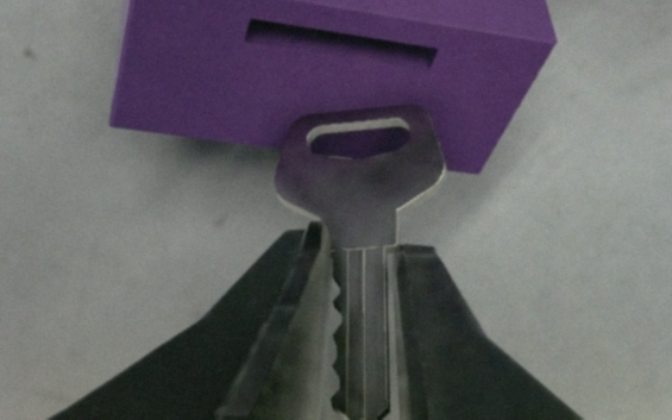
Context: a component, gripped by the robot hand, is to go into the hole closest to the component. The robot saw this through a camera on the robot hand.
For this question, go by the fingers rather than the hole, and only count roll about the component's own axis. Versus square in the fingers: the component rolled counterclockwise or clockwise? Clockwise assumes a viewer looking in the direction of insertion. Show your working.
Across its leading end, its midline runs from (294, 118) to (425, 105)
Square in the fingers, that would run from (293, 113) to (426, 110)
So it's rolled about 7° counterclockwise
Answer: Counterclockwise
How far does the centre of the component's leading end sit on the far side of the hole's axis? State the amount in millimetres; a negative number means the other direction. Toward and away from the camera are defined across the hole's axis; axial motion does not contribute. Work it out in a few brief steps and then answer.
Leading end at (359, 112), hole at (342, 45)
Gap along the axis ≈ 1.0 mm
Pushed straight in, it lands at (359, 107)
Its miss has a component of 63.6 px farther from the camera
Scale that way ≈ 4.63 px/mm
Offset = 63.6 / 4.63 = 13.7 mm
Answer: 13.7
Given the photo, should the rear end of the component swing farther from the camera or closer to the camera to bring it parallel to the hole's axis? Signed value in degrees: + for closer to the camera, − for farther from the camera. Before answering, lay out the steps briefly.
Leading end at (359, 112)
30 mm back along its center line: (359, 281)
If it were straight, that would be at (376, 276)
The difference has a component of 4.0 px farther from the camera
At about 4.03 px/mm, that's 4.0 / 4.03 = 1.0 mm
Its rear end leans asin(1.0 / 30) = 2° that way, so its leading end points closer to the camera
Answer: 2
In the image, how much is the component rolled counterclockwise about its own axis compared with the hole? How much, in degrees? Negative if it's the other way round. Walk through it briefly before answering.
Across its leading end, its midline runs from (294, 118) to (425, 105)
Matched to the hole, that would run from (294, 100) to (422, 124)
So it's rolled about 25° counterclockwise
Answer: 25
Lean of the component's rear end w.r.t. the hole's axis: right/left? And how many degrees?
Left, 4 degrees
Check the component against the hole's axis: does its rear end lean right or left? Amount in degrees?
Left, 4 degrees
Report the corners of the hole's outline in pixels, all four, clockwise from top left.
(250, 18), (439, 48), (429, 70), (243, 41)
